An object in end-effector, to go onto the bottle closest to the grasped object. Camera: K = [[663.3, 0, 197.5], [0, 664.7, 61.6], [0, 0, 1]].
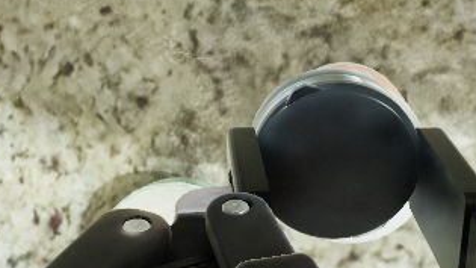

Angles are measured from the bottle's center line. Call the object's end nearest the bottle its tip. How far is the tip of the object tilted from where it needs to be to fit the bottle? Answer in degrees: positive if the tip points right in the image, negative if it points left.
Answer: -10.2°
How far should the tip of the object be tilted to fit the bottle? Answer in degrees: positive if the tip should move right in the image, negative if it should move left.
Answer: +10.2°
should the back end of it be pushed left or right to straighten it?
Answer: left
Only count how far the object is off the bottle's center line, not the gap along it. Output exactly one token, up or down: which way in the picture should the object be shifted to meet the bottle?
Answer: down
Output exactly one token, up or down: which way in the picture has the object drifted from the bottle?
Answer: up
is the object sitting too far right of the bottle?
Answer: no
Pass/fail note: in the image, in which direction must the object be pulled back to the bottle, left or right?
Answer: Right
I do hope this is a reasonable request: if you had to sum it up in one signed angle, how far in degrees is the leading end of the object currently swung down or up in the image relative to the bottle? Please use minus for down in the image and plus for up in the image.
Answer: +11.7°
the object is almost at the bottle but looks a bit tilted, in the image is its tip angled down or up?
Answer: its tip is angled up.
